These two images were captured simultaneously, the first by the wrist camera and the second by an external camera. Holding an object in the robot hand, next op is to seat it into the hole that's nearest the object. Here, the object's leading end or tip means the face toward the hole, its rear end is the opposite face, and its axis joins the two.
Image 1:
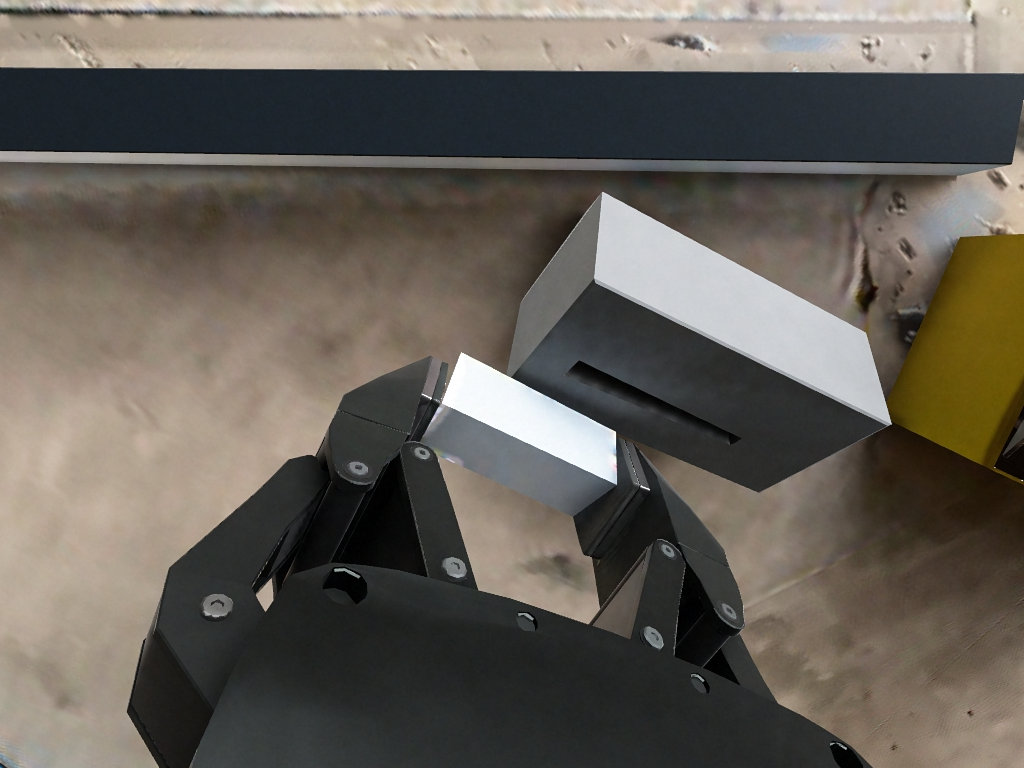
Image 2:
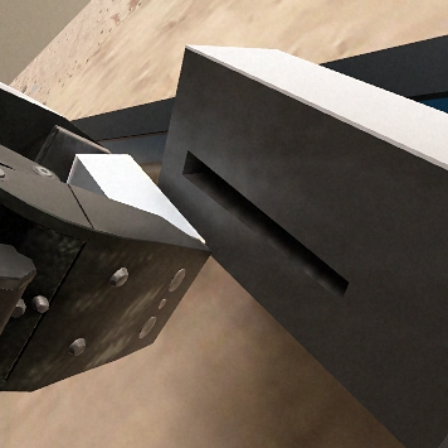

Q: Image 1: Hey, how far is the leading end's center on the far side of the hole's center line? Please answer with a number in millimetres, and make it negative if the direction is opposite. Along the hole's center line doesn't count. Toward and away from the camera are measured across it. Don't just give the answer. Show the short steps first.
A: Image 1: leading end at [540, 393], hole at [659, 405]
Image 2: leading end at [162, 193], hole at [251, 212]
Let g be the gap along the axis, d the offset away from image 1's camera, and s the offset to the right in image 1
s ≈ -31.3 mm
In image 1 it looks -2.7 mm out along the axis: 0.8 g + 0.6 d + 0.07 s = -2.7
In image 2 it looks -9.0 mm across the axis (down is positive): 0.99 d + 0.13 s = -9.0
Solving: g = 3.1 mm, d = -5.0 mm
=> -5.0
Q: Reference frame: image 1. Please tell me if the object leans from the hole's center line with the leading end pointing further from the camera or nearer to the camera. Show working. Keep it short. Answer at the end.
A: Leading end at [540, 393]
10 mm back along its center line: [535, 420]
If it were straight, that would be at [535, 424]
The difference has a component of 3.7 px nearer to the camera
At about 2.29 px/mm, that's 3.7 / 2.29 = 1.6 mm
Its rear end leans asin(1.6 / 10) = 9° that way, so its leading end points further from the camera
=> further
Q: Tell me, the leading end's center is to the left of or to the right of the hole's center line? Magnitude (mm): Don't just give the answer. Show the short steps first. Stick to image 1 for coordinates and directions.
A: Leading end at [540, 393], hole at [659, 405]
Gap along the axis ≈ 3.0 mm
Pushed straight in, it lands at [541, 385]
Its miss has a component of 118.6 px to the left
Scale that way ≈ 3.79 px/mm
Offset = 118.6 / 3.79 = 31.3 mm
=> left, 31.3 mm
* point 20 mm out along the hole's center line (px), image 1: [659, 469]
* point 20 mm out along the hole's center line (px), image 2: [177, 224]
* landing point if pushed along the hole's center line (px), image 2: [171, 192]
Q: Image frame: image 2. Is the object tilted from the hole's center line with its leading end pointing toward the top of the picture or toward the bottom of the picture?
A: down
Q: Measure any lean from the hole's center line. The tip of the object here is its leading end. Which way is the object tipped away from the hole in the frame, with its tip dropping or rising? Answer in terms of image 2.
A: dropping
